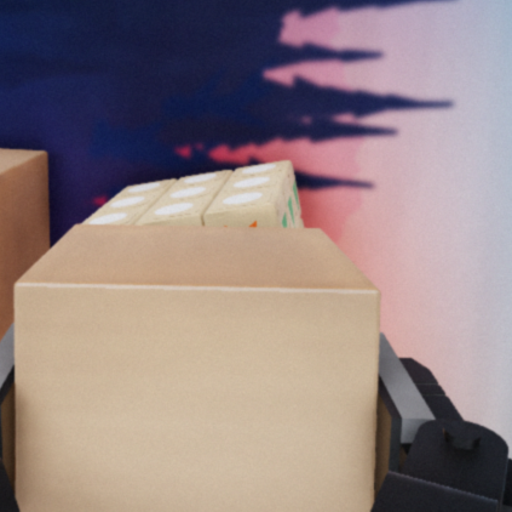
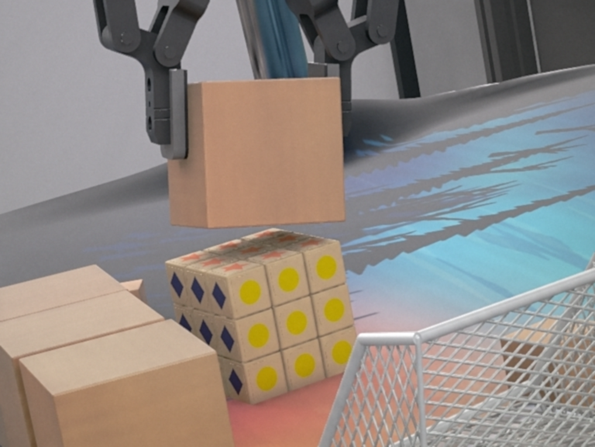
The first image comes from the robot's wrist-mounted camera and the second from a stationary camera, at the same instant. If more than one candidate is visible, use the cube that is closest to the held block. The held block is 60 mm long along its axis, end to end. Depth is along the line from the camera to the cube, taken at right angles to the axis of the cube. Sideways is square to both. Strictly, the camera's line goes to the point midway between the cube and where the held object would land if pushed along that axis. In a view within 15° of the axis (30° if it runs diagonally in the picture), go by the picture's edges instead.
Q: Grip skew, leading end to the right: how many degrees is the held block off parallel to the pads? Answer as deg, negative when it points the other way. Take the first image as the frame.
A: 0
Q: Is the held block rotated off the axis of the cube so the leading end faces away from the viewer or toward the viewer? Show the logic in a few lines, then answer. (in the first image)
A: Leading end at x=195, y=347
50 mm back along its center line: x=193, y=437
If it were straight, that would be at x=141, y=466
The difference has a component of 45.4 px toward the viewer
At about 4.85 px/mm, that's 45.4 / 4.85 = 9.4 mm
Its tail end leans asin(9.4 / 50) = 11° that way, so its leading end points away from the viewer
Answer: Away
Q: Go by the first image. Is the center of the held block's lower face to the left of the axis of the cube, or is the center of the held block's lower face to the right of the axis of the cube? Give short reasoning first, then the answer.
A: Leading end at x=195, y=347, cube at x=187, y=323
Gap along the axis ≈ 10.8 mm
Pushed straight on, it lands at x=203, y=328
Its miss has a component of 16.8 px to the right
Scale that way ≈ 3.91 px/mm
Offset = 16.8 / 3.91 = 4.3 mm
Answer: Right
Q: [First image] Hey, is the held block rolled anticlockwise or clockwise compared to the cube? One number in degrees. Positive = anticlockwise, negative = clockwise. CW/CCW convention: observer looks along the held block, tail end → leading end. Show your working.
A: Across its leading end, its midline runs from x=73, y=344 to x=318, y=350
Matched to the cube, that would run from x=76, y=369 to x=316, y=324
So it's rolled about 12° clockwise
Answer: -12
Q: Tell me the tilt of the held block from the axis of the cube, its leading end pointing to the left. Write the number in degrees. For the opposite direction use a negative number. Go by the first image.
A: 7
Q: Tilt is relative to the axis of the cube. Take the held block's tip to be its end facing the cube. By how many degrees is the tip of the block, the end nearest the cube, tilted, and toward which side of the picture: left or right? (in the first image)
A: 7° to the left
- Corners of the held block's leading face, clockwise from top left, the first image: x=73, y=223, x=322, y=227, x=315, y=469, x=73, y=461
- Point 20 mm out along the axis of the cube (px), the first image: x=170, y=357
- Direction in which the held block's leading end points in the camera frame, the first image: [0.05, -0.08, 1.00]
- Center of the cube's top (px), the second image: x=250, y=250
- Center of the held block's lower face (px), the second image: x=256, y=223
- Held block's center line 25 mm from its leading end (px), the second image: x=253, y=164
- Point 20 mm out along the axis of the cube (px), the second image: x=242, y=204
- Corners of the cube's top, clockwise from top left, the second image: x=162, y=260, x=273, y=226, x=340, y=239, x=226, y=275
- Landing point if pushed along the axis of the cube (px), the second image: x=260, y=248
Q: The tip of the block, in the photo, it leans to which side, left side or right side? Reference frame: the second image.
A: left
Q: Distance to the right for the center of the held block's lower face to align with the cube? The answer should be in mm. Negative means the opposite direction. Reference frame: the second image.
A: -4.3
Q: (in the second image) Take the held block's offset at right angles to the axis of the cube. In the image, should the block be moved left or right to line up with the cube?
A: Left
